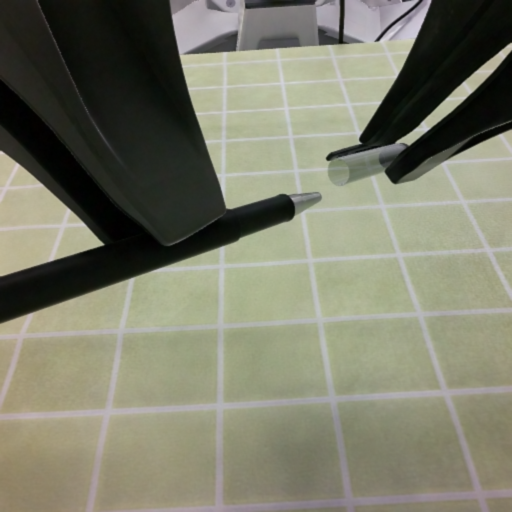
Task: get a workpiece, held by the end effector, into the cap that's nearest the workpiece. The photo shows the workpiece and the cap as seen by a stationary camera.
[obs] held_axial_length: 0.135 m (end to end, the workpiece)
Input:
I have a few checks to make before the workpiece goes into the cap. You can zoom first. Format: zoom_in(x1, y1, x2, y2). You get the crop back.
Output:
zoom_in(250, 80, 450, 280)
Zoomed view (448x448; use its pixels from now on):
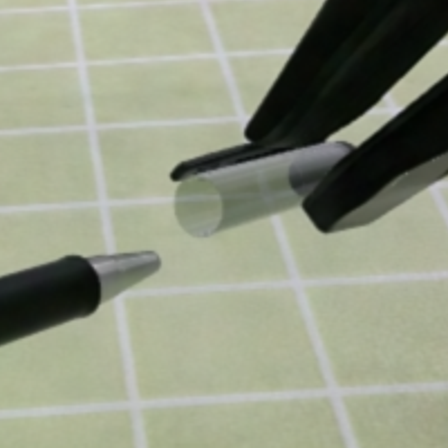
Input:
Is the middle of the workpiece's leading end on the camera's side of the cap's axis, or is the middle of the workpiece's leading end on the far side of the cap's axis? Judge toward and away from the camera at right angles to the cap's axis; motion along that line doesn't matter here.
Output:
Camera's side
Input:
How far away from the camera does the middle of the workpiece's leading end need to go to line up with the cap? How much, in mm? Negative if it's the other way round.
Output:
4.7
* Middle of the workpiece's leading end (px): [153, 261]
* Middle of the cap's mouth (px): [198, 206]
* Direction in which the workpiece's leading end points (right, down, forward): [0.73, -0.29, 0.62]
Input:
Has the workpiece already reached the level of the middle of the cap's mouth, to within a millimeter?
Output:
No
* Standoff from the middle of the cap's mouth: 18.8 mm
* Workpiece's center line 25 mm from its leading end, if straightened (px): [27, 301]
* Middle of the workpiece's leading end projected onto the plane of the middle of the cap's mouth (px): [231, 236]
